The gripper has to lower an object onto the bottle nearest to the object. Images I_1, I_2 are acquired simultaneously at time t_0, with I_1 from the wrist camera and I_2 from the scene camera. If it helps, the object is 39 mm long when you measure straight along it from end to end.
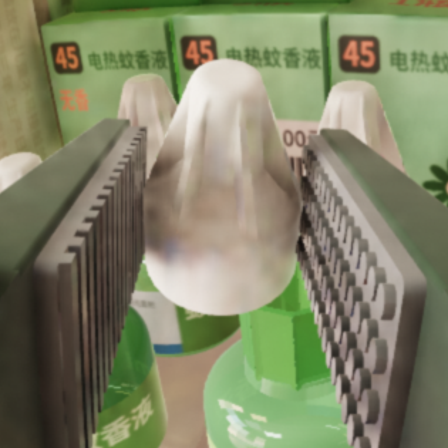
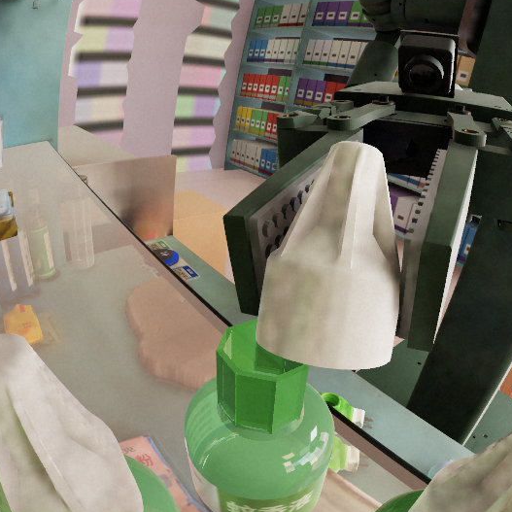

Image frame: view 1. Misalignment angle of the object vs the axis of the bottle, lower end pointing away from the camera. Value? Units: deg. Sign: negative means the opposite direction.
20
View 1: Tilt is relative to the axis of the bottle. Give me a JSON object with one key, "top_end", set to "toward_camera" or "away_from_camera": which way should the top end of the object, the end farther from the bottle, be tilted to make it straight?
{"top_end": "away_from_camera"}
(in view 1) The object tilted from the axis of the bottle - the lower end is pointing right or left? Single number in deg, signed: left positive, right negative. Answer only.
7
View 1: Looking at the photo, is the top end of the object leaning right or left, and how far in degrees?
Right, 7°
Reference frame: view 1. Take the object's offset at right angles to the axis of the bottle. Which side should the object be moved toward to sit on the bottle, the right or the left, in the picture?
right
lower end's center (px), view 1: (220, 255)
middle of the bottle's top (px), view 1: (294, 282)
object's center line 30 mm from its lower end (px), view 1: (225, 124)
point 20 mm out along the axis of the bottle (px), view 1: (288, 182)
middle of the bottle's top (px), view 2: (265, 347)
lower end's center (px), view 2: (323, 345)
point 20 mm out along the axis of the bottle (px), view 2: (274, 264)
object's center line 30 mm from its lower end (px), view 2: (349, 193)
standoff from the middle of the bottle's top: 6.6 mm
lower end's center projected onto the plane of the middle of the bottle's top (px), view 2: (318, 370)
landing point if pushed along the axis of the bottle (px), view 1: (224, 286)
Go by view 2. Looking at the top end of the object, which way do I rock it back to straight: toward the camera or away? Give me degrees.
Toward the camera, 21°
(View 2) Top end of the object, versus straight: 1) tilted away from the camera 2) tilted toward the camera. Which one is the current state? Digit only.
1
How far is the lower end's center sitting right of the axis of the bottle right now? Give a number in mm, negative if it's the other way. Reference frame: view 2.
11.9
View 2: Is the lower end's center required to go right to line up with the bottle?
no
